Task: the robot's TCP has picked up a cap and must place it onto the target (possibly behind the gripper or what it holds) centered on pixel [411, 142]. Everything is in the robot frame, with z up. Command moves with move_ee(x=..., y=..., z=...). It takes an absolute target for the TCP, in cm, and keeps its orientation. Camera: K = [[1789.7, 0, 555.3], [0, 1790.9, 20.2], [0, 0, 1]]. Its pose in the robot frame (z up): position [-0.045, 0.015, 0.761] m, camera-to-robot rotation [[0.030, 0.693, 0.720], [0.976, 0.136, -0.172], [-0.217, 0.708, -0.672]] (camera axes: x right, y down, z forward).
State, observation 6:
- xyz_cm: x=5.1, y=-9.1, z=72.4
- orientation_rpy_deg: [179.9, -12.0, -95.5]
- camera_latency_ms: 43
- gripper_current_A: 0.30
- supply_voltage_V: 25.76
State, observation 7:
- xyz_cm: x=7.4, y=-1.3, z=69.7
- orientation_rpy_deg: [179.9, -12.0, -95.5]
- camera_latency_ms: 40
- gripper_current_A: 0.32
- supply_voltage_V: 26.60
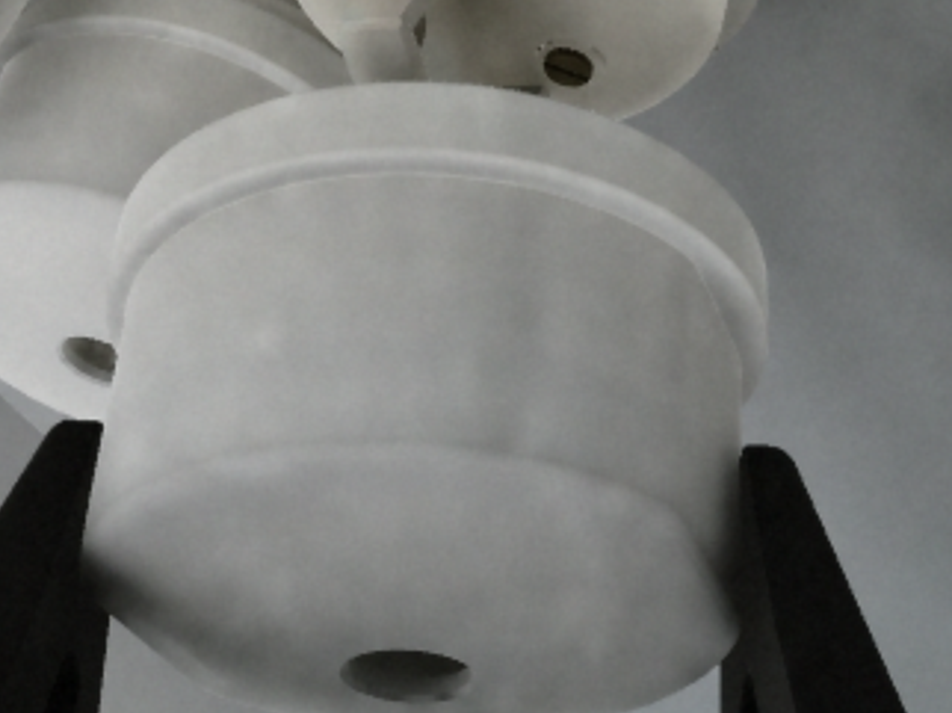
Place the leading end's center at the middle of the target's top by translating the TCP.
move_ee(x=7.5, y=-2.0, z=68.3)

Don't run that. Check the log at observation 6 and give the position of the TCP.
x=5.1, y=-9.1, z=72.4

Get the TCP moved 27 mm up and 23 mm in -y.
move_ee(x=7.4, y=-3.6, z=72.4)
